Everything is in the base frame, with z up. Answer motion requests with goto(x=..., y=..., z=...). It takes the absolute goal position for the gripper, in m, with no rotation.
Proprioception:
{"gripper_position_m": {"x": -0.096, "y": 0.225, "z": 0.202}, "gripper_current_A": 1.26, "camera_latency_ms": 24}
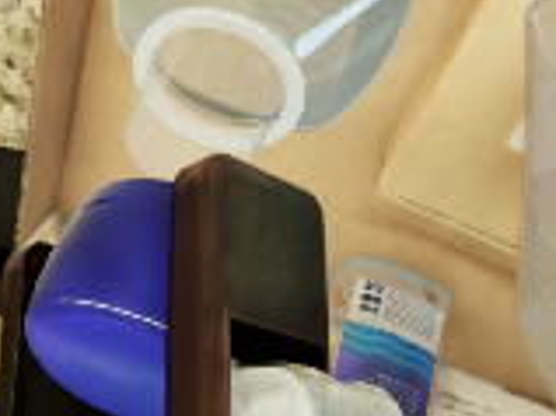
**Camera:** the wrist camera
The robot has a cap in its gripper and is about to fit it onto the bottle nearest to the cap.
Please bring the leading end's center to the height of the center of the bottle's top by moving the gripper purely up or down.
goto(x=-0.096, y=0.225, z=0.176)
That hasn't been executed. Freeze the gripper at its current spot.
goto(x=-0.096, y=0.225, z=0.202)
